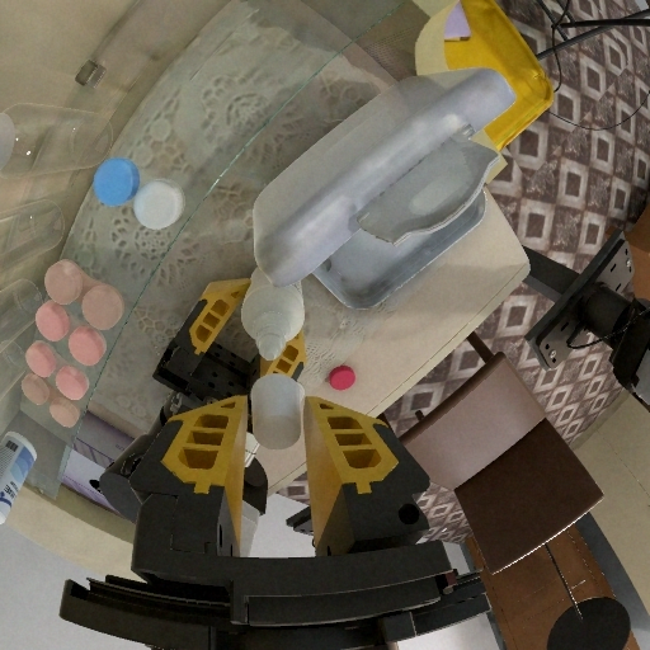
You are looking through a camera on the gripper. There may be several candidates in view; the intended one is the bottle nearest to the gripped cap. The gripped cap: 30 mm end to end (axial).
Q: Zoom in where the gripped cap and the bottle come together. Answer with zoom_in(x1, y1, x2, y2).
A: zoom_in(210, 330, 350, 470)
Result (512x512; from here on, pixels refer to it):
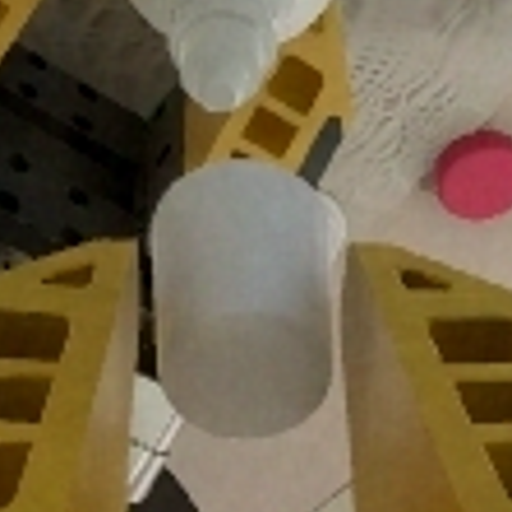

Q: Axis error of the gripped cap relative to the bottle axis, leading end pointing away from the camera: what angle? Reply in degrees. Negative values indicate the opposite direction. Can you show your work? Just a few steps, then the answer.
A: If it were straight, the gripped cap would be seen about 41° from end-on
It's seen about 33° from end-on
Its back end leans 41 - 33 = 8° nearer to the camera, so its leading end points further from the camera
Answer: 8

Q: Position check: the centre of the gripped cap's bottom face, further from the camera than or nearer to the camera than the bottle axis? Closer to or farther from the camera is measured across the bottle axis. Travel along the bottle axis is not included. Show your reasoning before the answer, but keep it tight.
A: Leading end at (241, 237), bottle at (219, 97)
Gap along the axis ≈ 26.8 mm
Pushed straight on, it lands at (242, 122)
Its miss has a component of 24.7 px further from the camera
Scale that way ≈ 5.42 px/mm
Offset = 24.7 / 5.42 = 4.6 mm
Answer: Further
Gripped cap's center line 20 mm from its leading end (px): (243, 326)
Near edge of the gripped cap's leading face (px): (243, 157)
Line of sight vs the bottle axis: 34 deg
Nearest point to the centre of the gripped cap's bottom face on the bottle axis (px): (215, 210)
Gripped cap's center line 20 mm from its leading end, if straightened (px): (242, 343)
